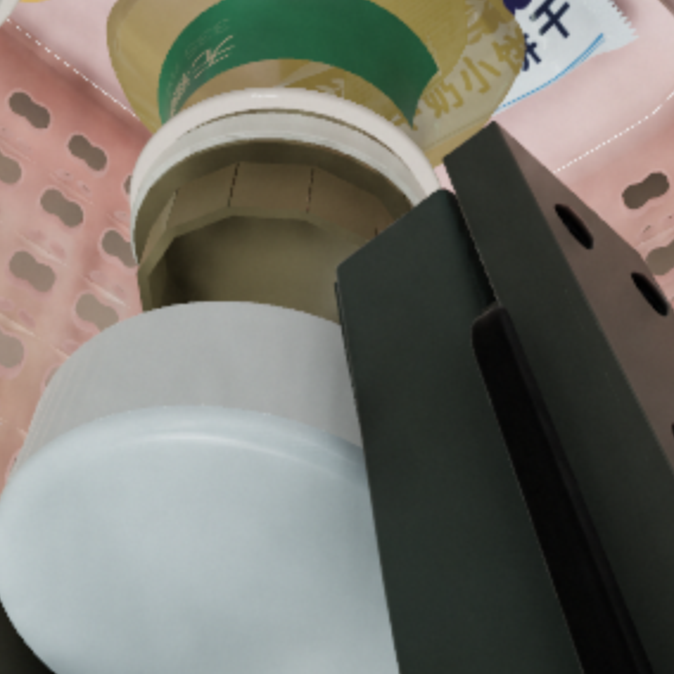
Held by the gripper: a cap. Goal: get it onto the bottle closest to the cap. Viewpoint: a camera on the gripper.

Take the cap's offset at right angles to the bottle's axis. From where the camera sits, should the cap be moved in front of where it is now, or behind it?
behind

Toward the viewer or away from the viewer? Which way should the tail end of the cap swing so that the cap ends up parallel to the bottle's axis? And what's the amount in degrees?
Away, 12°

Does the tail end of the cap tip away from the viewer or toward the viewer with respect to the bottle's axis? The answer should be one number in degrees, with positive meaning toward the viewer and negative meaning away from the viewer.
12

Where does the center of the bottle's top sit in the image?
[271, 309]

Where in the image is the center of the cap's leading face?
[247, 480]

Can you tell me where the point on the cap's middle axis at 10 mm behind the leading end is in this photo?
[230, 579]

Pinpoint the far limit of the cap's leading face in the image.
[227, 619]

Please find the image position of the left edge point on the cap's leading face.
[34, 441]

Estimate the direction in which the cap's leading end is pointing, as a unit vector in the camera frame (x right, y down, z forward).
[0.15, -0.45, 0.88]

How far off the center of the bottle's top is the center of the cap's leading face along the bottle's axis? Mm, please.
28 mm

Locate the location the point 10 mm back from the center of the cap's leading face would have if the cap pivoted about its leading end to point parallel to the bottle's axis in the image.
[231, 594]

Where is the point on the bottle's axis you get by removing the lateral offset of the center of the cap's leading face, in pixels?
[240, 532]
